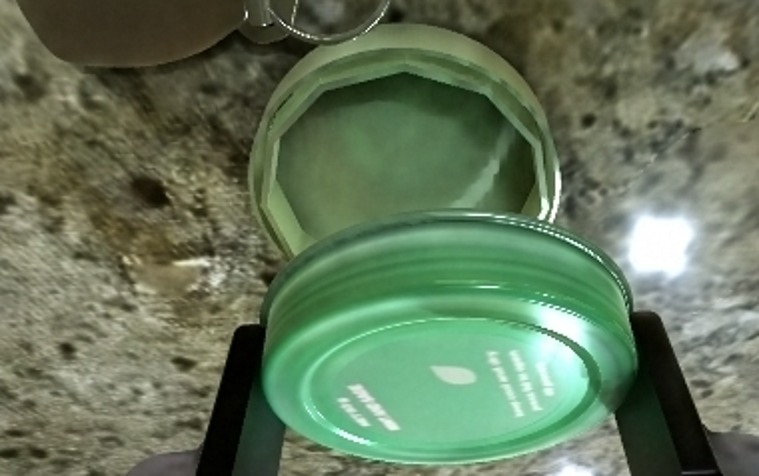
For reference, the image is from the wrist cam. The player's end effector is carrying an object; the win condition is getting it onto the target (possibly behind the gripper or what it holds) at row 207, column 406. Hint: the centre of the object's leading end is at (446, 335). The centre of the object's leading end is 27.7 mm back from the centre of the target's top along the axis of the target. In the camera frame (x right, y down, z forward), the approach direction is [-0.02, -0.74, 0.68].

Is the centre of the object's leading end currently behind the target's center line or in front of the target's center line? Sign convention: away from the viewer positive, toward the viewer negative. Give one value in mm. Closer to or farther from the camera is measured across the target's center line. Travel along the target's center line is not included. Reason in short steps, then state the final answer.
Leading end at (446, 335), target at (406, 207)
Gap along the axis ≈ 27.7 mm
Pushed straight on, it lands at (443, 246)
Its miss has a component of 38.9 px away from the viewer
Scale that way ≈ 3.52 px/mm
Offset = 38.9 / 3.52 = 11.1 mm
Answer: +11.1
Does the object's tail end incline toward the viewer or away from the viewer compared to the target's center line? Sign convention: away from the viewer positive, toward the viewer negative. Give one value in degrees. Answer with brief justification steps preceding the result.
If it were straight, the object would be seen about 49° from end-on
It's seen about 57° from end-on
Its tail end leans 57 - 49 = 8° away from the viewer, so its leading end points toward the viewer
Answer: +8
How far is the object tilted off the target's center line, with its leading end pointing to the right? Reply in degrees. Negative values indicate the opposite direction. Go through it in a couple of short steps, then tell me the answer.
Leading end at (446, 335)
10 mm back along its center line: (448, 379)
If it were straight, that would be at (448, 374)
The difference has a component of 0.7 px to the right
At about 5.23 px/mm, that's 0.7 / 5.23 = 0.1 mm
Its tail end leans asin(0.1 / 10) = 1° that way, so its leading end points to the left
Answer: -1
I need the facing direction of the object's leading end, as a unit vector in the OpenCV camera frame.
[-0.03, -0.83, 0.56]
